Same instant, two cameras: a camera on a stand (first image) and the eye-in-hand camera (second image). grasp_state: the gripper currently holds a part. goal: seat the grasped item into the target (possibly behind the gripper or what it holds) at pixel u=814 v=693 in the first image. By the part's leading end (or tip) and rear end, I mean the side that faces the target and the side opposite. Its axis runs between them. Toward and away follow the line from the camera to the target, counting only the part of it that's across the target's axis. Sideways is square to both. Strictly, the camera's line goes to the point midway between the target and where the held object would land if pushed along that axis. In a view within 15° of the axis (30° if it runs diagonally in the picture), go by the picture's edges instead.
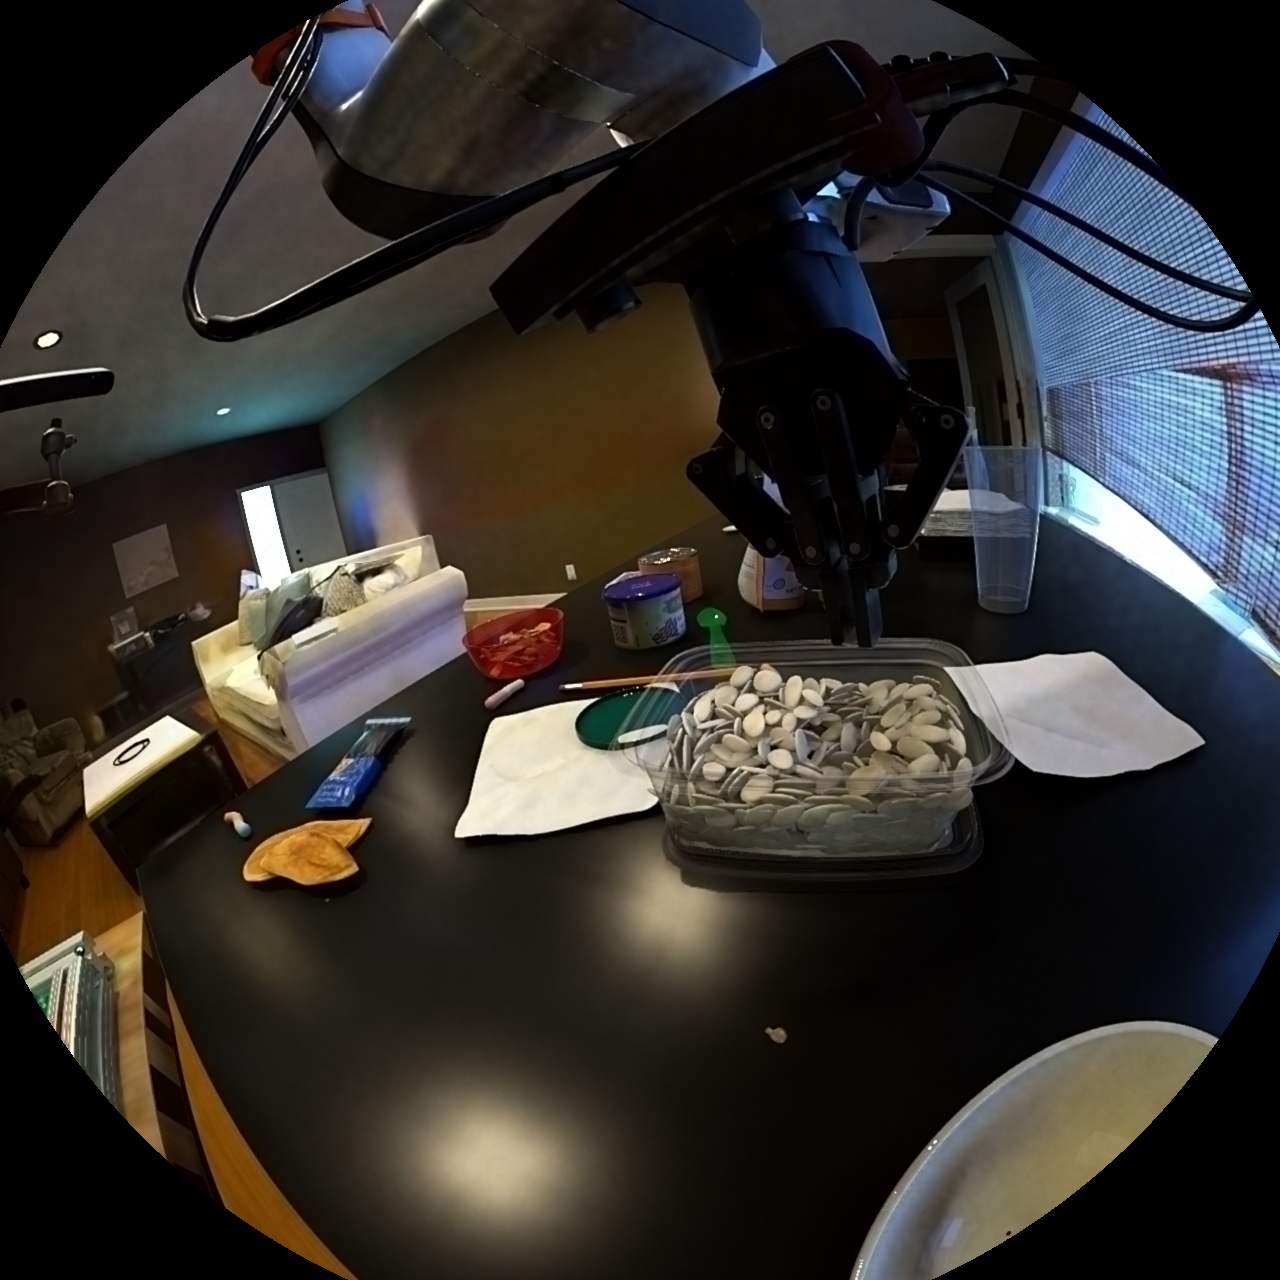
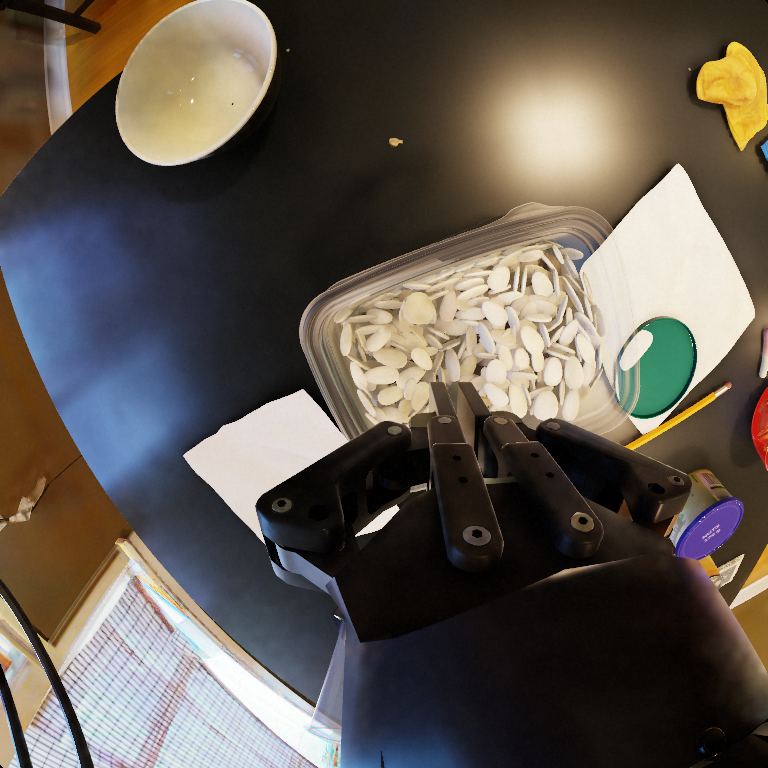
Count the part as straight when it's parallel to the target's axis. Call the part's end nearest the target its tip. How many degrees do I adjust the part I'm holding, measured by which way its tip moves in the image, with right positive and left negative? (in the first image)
-11°

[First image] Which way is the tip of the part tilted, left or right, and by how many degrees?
Right, 11 degrees

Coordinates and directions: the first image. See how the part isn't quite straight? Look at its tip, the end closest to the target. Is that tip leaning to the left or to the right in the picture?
Right

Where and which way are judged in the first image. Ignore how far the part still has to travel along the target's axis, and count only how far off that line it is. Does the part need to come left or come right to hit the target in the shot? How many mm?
Left, 20 mm

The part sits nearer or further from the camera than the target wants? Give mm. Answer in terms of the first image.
Nearer, 5 mm.

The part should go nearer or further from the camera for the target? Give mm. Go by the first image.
Further, 5 mm.
